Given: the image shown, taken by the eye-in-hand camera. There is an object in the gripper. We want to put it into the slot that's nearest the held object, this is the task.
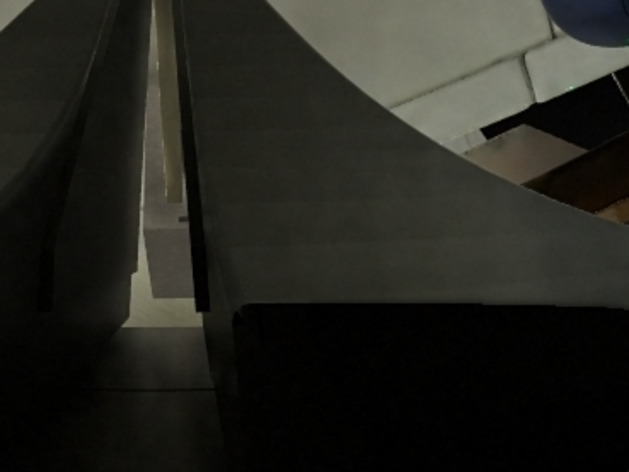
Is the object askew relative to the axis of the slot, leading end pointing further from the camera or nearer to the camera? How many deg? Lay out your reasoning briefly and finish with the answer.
If it were straight, the object would be seen about 35° from end-on
It's seen about 33° from end-on
Its rear end leans 35 - 33 = 2° nearer to the camera, so its leading end points further from the camera
Answer: 2° further

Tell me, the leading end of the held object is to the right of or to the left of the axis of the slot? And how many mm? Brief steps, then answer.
Leading end at (174,201), slot at (187,219)
Gap along the axis ≈ 7.1 mm
Pushed straight in, it lands at (175,214)
Its miss has a component of 11.5 px to the left
Scale that way ≈ 3.19 px/mm
Offset = 11.5 / 3.19 = 3.6 mm
Answer: 3.6 mm left
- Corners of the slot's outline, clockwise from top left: (178,217), (196,216), (196,221), (178,222)
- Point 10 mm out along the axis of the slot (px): (186,201)
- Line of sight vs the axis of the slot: 33°
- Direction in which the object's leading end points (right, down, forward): [0.01, 0.62, 0.78]
